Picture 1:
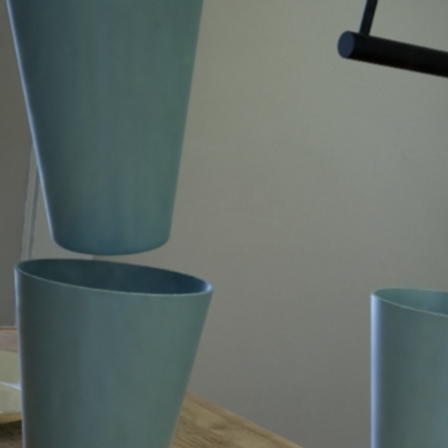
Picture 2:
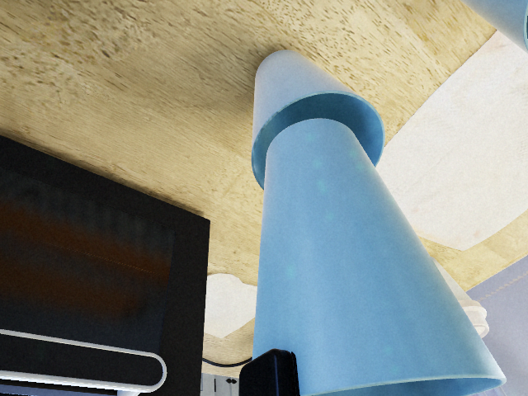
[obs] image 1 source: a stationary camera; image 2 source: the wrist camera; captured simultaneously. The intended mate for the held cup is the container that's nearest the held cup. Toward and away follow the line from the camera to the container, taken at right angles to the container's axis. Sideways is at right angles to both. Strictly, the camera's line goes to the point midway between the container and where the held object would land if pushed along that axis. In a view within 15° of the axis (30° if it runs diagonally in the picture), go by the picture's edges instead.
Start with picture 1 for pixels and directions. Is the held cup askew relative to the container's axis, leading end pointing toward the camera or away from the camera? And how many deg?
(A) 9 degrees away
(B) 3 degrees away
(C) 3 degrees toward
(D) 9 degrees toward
A
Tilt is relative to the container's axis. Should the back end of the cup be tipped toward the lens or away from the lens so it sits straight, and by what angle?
Away from the lens, 9°
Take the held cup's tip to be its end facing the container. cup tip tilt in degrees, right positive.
7
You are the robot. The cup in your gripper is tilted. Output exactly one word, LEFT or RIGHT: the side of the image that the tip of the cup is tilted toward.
RIGHT
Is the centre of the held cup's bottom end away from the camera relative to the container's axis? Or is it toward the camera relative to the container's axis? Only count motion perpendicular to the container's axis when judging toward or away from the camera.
away
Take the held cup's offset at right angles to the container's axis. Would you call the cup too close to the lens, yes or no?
No
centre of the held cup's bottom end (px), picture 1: [111, 240]
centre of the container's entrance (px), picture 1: [116, 275]
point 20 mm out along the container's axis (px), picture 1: [121, 231]
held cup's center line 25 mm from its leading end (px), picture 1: [110, 187]
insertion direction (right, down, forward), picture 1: [-0.14, 0.98, 0.14]
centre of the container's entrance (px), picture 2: [318, 156]
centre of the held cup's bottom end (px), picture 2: [310, 152]
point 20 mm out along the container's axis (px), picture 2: [327, 174]
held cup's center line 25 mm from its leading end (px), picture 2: [318, 184]
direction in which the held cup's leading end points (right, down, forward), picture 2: [-0.09, -0.79, 0.61]
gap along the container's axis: 13.5 mm
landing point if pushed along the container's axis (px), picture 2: [305, 140]
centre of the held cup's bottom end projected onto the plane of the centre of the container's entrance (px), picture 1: [108, 269]
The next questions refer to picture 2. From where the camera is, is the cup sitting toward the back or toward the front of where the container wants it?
front
